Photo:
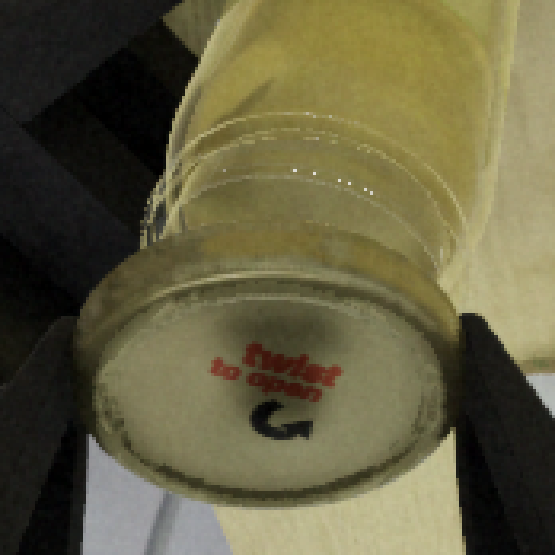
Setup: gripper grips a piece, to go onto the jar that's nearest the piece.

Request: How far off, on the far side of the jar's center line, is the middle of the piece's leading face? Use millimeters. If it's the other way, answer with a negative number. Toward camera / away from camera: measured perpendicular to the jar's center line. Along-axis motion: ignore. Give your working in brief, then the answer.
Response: Leading end at (269, 360), jar at (296, 292)
Gap along the axis ≈ 16.3 mm
Pushed straight on, it lands at (292, 280)
Its miss has a component of 10.1 px closer to the camera
Scale that way ≈ 4.43 px/mm
Offset = 10.1 / 4.43 = 2.3 mm
=> -2.3
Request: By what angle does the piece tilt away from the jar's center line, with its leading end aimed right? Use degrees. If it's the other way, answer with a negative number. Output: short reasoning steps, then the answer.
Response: Leading end at (269, 360)
10 mm back along its center line: (268, 416)
If it were straight, that would be at (254, 415)
The difference has a component of 14.4 px right
At about 7.26 px/mm, that's 14.4 / 7.26 = 2.0 mm
Its tail end leans asin(2.0 / 10) = 12° that way, so its leading end points left
=> -12
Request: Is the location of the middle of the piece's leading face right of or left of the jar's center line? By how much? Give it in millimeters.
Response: Left, 1.1 mm
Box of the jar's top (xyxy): [139, 165, 460, 397]
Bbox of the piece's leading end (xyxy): [73, 215, 465, 473]
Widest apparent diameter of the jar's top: 327 px
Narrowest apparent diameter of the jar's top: 221 px
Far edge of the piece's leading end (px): (240, 472)
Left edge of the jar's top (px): (138, 247)
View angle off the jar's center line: 48 deg
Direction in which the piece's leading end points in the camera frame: [-0.07, -0.76, 0.64]
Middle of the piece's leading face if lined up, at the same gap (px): (274, 372)
